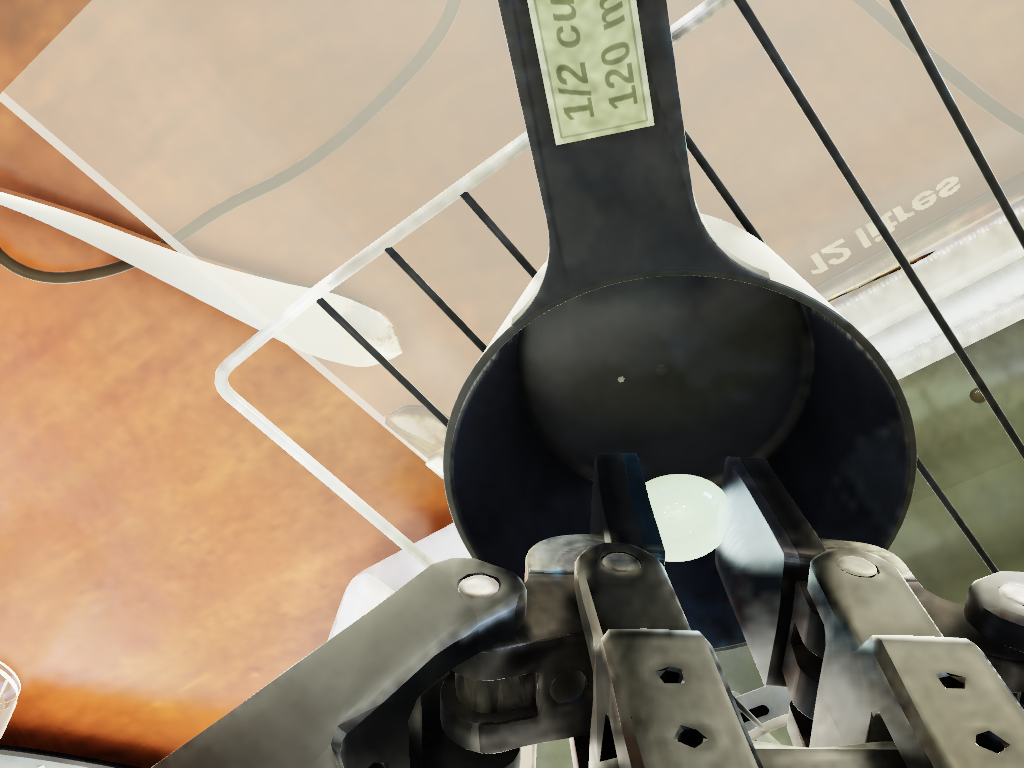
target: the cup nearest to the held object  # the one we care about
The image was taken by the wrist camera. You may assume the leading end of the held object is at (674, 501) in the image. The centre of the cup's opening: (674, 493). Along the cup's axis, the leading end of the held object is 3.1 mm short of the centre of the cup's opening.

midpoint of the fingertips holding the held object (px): (673, 514)
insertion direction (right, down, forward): [0.05, -0.61, 0.79]
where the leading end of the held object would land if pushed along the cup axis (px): (673, 489)
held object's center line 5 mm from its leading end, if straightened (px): (676, 522)
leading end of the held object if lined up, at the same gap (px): (675, 505)

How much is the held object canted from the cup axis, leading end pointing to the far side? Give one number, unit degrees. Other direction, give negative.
-5

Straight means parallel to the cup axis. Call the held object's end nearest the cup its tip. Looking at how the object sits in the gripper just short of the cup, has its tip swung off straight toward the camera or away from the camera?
Its tip has swung 5° toward the camera.

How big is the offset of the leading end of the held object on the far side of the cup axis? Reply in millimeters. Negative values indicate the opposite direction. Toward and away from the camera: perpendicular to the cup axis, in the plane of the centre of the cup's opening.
-0.9

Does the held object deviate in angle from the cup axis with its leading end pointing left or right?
left
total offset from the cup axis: 0.9 mm
